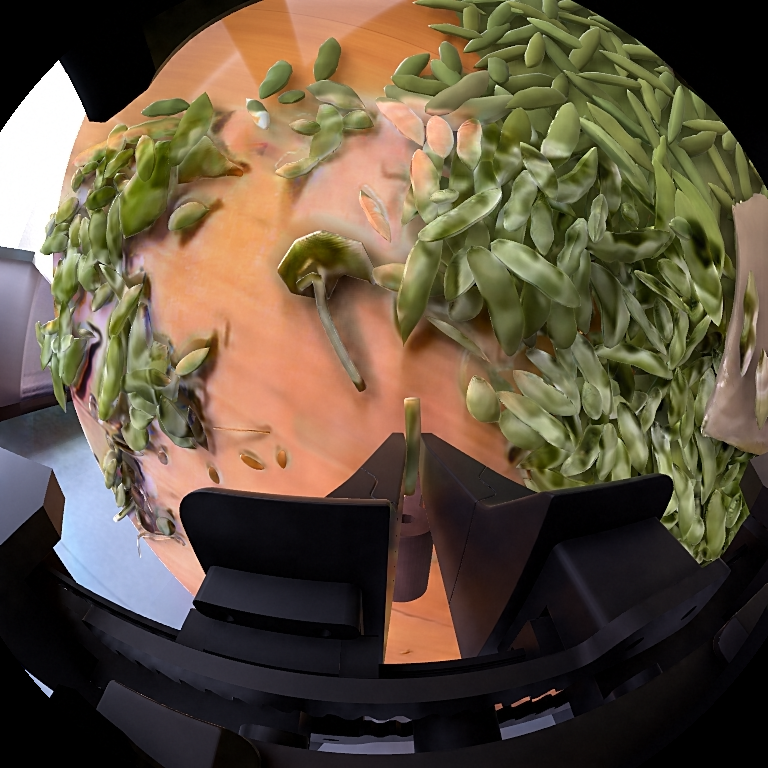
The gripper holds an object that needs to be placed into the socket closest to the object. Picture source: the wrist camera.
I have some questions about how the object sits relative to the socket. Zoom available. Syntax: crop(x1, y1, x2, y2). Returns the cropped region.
crop(310, 390, 460, 540)
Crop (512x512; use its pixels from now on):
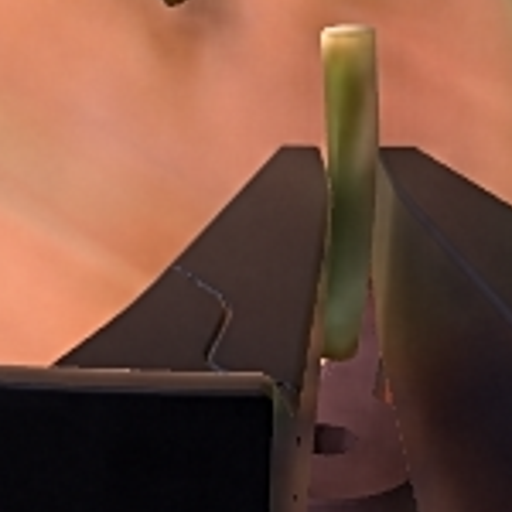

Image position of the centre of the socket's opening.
(325, 439)

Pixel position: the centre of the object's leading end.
(335, 350)

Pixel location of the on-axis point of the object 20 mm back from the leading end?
(344, 173)

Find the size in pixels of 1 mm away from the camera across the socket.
5.0

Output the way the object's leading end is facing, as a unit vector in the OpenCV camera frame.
[-0.02, 0.99, 0.16]

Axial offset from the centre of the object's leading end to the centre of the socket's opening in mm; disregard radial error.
8.4 mm

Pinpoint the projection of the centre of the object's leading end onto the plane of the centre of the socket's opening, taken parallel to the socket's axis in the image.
(330, 417)

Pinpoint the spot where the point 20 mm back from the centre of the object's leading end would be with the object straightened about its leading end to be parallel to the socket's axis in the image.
(346, 172)

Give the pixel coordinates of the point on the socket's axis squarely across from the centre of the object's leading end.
(330, 371)

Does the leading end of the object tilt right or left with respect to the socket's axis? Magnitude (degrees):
1° right

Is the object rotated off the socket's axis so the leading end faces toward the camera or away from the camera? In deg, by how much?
1° away

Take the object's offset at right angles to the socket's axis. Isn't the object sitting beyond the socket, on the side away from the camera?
Yes

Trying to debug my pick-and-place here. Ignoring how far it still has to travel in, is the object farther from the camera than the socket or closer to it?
Farther

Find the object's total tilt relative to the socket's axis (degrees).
1
